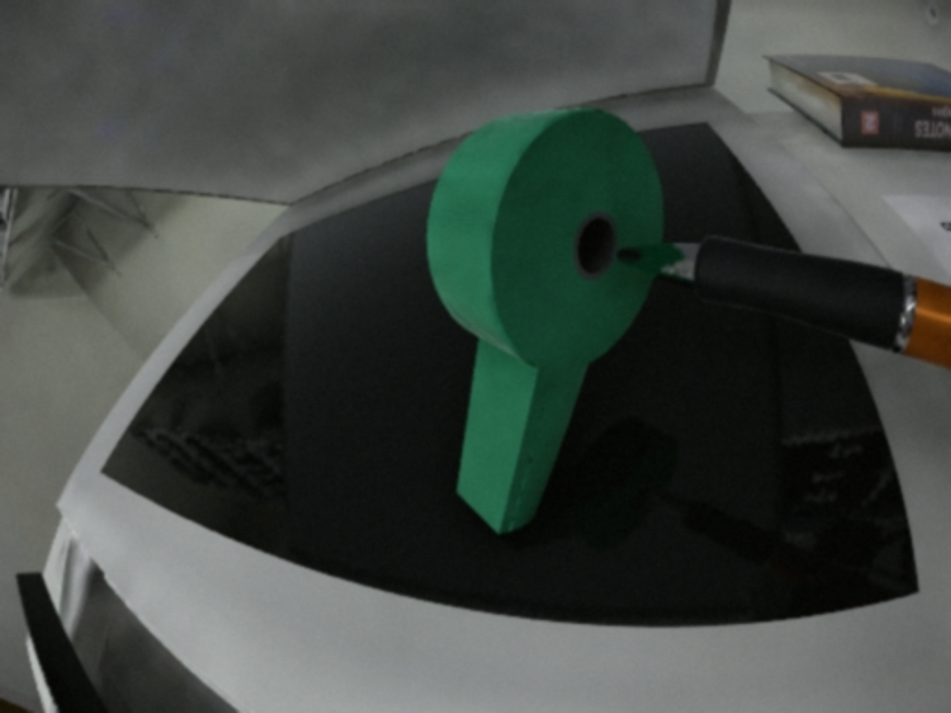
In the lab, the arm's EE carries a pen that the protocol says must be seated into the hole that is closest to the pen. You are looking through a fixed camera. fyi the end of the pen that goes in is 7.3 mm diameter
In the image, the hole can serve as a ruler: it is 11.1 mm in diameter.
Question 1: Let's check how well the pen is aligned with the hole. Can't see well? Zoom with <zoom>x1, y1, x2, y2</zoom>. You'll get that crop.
<zoom>530, 120, 800, 390</zoom>
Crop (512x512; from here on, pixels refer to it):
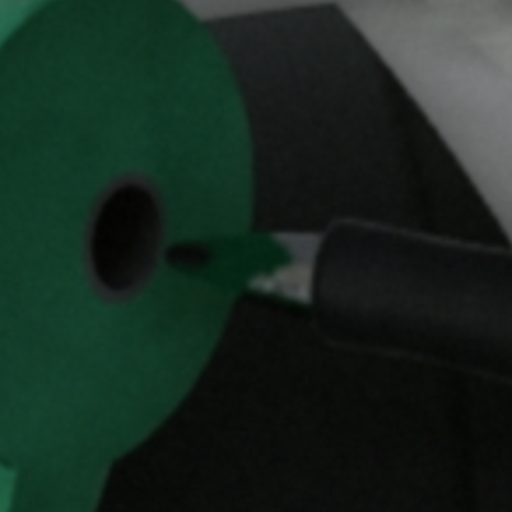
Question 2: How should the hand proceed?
Swing the pen's rear end 6.4° down in the image and 3.5° toward the camera, pivoting on its leading end. Shift the pen 5 mm toward the camera. Then guide it straight in.
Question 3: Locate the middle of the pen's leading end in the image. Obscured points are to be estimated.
[170, 255]
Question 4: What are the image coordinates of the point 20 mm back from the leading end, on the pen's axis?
[349, 283]
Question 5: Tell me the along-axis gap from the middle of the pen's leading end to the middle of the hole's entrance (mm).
2
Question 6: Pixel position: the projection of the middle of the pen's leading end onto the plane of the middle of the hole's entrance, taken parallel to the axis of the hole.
[152, 250]
